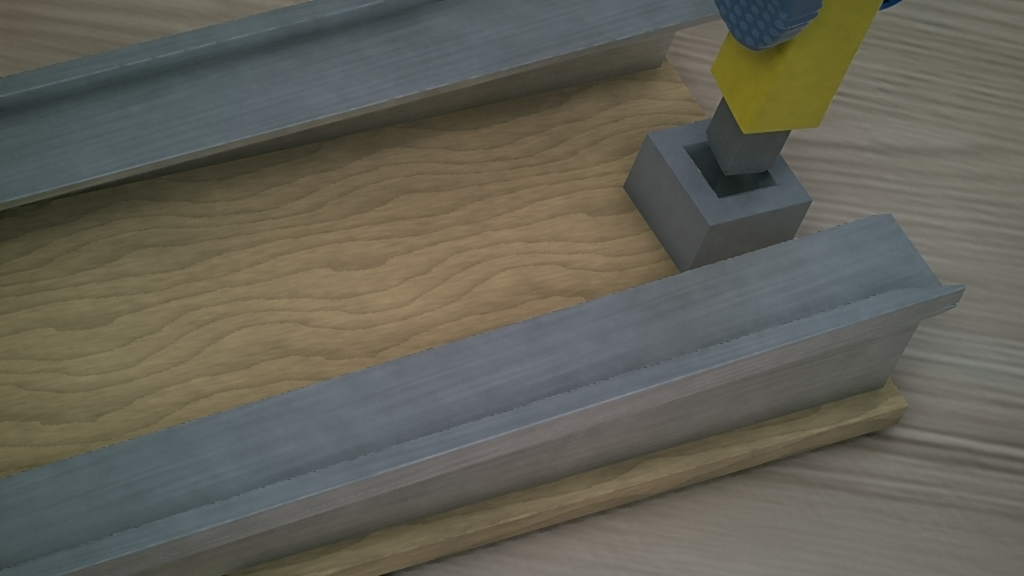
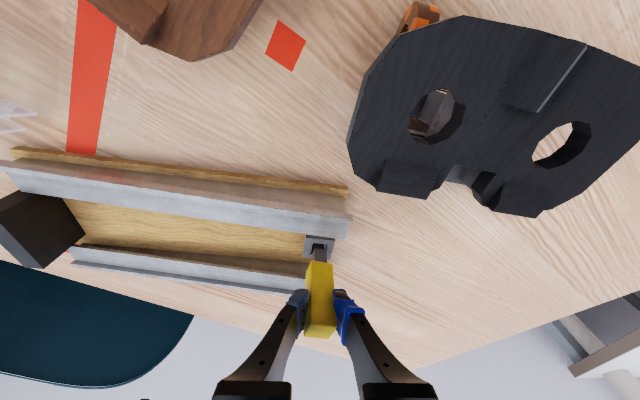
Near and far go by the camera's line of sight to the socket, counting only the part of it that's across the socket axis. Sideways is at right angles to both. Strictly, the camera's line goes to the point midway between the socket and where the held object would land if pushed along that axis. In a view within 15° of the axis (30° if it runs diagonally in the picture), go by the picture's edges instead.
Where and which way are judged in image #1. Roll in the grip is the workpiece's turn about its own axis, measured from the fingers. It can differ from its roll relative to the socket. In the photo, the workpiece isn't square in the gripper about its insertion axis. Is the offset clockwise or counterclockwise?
Clockwise

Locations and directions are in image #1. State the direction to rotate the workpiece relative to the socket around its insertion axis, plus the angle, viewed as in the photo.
counterclockwise, 8°

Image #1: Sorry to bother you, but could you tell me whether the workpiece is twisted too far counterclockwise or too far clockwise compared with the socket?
Clockwise
